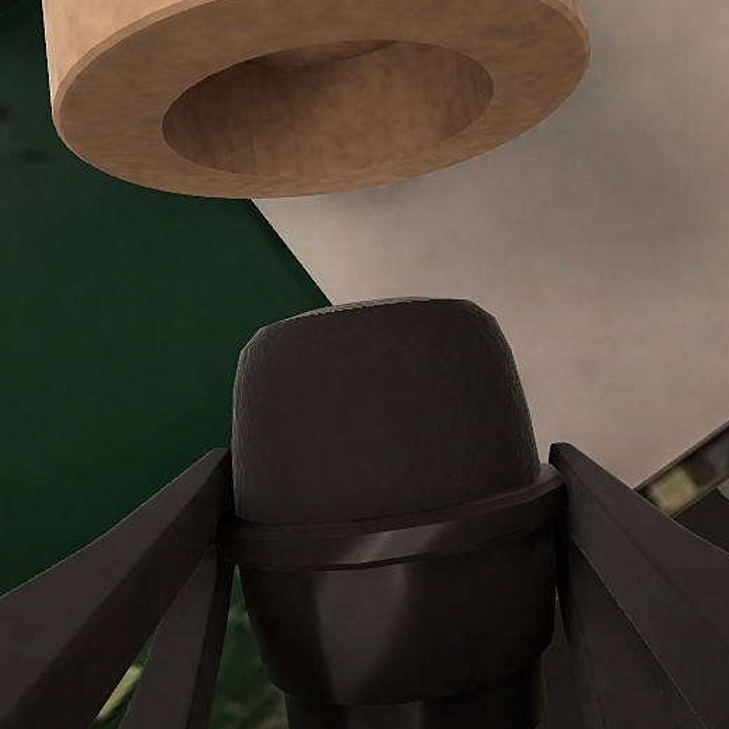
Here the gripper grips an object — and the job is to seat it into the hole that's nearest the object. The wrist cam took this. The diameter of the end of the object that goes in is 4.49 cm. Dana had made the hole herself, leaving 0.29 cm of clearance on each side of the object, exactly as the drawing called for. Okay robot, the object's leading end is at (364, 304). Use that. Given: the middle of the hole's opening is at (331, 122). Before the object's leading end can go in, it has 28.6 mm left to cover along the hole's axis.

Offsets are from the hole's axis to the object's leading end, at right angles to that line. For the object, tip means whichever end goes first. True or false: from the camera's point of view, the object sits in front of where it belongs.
False
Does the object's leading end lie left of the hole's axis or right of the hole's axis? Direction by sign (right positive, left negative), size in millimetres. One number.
0.9
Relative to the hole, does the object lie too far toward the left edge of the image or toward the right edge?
It lies too far toward the right edge.
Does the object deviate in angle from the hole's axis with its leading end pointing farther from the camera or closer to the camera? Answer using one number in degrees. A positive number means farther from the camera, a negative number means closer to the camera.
-1.4
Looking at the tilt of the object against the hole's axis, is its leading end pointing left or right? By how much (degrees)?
1.0° right
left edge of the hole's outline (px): (168, 145)
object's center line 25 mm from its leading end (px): (386, 468)
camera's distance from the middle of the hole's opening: 11.5 cm
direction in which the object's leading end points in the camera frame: [-0.13, -0.98, 0.13]
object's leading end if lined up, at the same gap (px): (358, 302)
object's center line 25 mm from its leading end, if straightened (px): (389, 467)
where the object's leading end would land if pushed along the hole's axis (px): (338, 130)
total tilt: 1.7°
